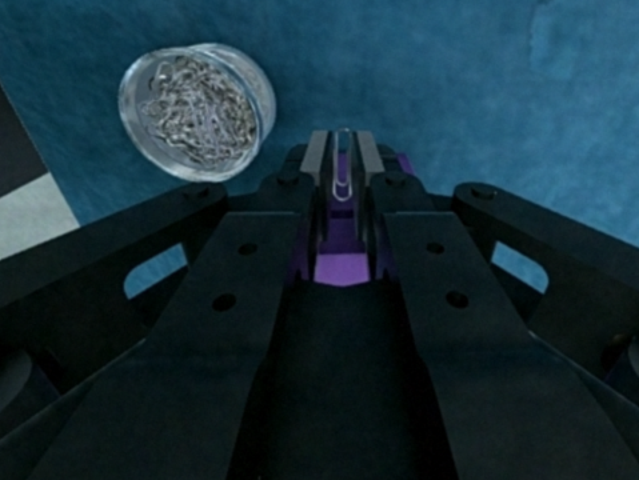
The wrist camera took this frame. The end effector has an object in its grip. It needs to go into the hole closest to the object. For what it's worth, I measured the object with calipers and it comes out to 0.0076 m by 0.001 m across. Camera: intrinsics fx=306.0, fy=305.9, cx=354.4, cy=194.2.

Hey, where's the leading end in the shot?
[342, 200]

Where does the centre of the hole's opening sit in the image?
[337, 214]

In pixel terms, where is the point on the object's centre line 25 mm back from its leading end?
[342, 138]

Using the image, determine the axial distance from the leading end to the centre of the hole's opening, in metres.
0.0064 m

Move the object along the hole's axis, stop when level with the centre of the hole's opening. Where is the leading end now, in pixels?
[342, 213]

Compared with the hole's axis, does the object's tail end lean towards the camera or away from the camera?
Away

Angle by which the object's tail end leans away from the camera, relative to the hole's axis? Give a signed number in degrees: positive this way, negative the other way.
9

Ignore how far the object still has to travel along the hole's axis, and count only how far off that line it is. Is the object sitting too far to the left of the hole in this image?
No

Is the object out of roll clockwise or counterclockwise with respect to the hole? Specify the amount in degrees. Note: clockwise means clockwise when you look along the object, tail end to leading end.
Hard to tell from this view: probably between 21 degrees clockwise and 10 degrees counterclockwise. A closer look or another angle would help.

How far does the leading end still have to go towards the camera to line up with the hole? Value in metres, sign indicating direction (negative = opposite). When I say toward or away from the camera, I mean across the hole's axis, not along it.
0.0002

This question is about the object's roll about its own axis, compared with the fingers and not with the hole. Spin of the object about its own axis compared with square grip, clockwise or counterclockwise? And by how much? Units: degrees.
Unclear from this view: probably between 25 degrees clockwise and 6 degrees counterclockwise. I'd look again from closer, or from another side.
